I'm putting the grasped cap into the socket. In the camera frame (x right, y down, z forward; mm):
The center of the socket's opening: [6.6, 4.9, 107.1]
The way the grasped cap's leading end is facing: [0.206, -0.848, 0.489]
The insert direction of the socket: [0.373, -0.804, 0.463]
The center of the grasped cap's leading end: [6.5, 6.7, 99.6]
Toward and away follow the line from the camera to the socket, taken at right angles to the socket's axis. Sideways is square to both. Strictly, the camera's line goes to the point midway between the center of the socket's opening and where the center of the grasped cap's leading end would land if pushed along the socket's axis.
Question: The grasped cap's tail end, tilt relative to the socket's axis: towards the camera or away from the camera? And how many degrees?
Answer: 1° towards
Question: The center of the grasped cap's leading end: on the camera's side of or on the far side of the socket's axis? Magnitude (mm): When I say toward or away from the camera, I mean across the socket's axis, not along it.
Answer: 5.8 mm to the camera's side
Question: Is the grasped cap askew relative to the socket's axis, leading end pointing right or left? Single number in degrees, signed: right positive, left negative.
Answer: -10
